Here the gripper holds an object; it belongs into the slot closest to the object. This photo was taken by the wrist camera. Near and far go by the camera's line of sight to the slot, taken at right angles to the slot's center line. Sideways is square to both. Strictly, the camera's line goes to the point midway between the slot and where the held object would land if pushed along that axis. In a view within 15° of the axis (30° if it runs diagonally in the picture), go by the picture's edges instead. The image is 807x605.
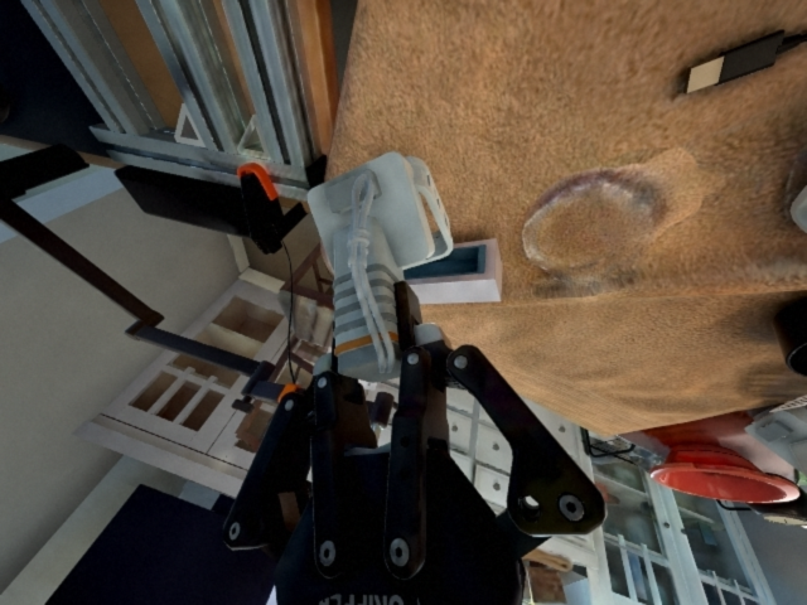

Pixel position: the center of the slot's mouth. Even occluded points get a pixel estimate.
(435, 263)
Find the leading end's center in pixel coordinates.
(411, 255)
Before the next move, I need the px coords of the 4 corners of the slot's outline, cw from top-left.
(400, 256), (478, 247), (477, 271), (395, 278)
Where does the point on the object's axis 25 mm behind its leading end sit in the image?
(398, 237)
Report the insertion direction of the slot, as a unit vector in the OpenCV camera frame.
[0.41, 0.47, 0.78]
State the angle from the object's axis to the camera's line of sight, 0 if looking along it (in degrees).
41
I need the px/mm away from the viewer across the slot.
0.8
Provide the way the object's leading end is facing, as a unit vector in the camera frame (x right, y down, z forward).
[0.40, 0.39, 0.83]
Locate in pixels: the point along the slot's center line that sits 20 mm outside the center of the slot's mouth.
(428, 250)
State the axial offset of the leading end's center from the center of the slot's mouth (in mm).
26.1
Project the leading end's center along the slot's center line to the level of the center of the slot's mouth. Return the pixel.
(421, 272)
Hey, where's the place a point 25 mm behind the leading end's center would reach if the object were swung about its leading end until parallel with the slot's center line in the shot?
(398, 235)
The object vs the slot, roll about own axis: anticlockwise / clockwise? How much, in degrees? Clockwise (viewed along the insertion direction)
13° anticlockwise
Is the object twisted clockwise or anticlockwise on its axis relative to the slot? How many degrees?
13° anticlockwise
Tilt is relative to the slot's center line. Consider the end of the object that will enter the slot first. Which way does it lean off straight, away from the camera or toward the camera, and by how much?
Away from the camera, 5°
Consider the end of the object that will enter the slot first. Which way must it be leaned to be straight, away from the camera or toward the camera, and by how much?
Toward the camera, 5°
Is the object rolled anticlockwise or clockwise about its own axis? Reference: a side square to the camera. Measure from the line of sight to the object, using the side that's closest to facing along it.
Clockwise
